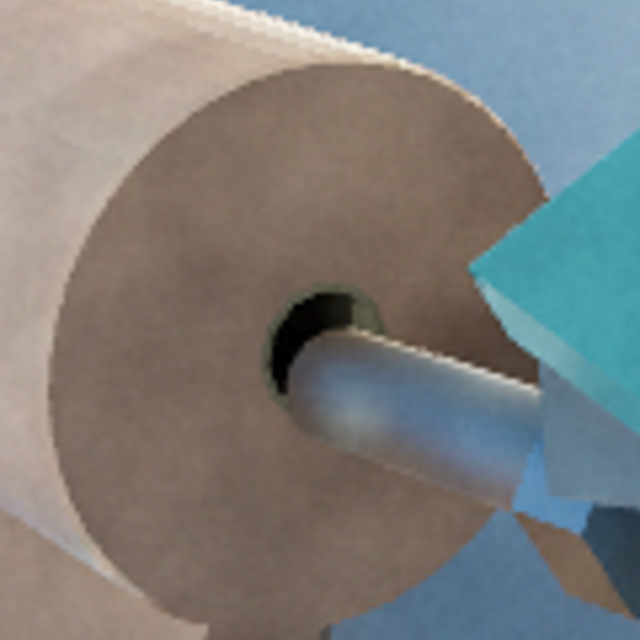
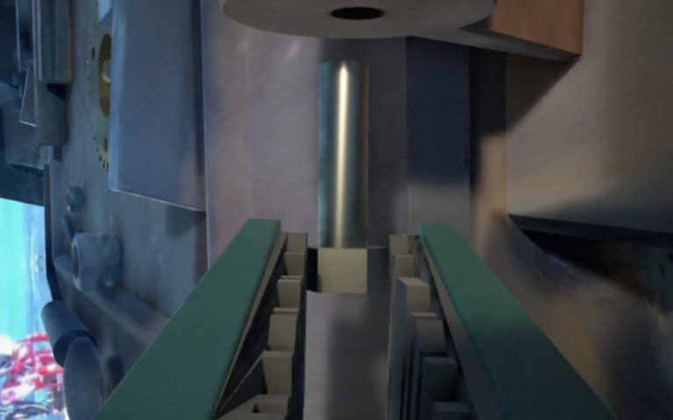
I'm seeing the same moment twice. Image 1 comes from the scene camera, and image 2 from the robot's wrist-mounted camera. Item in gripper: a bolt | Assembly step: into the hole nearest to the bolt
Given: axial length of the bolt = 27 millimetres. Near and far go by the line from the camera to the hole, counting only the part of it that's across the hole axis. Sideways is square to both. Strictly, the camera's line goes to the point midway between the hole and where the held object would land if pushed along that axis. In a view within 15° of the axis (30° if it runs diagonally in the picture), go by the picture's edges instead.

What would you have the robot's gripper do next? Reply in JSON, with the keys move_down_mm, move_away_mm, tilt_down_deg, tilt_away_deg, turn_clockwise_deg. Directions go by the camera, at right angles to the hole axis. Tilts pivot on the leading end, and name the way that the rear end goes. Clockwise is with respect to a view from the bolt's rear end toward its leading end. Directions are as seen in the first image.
{"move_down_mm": -1.3, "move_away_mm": 2.4, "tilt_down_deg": 4, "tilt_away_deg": -2, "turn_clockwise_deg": 0}
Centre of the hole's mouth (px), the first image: (324, 351)
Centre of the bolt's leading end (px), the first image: (334, 384)
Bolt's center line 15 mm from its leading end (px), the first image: (514, 446)
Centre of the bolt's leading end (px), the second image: (343, 66)
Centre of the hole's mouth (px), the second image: (357, 13)
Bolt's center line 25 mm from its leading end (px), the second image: (342, 271)
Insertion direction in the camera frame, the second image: [0.00, -1.00, -0.08]
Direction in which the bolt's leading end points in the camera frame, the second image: [0.01, -1.00, 0.00]
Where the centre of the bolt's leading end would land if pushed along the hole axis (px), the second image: (344, 17)
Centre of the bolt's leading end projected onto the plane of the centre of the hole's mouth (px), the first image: (278, 357)

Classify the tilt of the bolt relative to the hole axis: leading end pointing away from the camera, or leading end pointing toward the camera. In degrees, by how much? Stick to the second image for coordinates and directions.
Away, 5°

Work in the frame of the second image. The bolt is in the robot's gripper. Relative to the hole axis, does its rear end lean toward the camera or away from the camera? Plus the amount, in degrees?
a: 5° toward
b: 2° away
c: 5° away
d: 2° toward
a
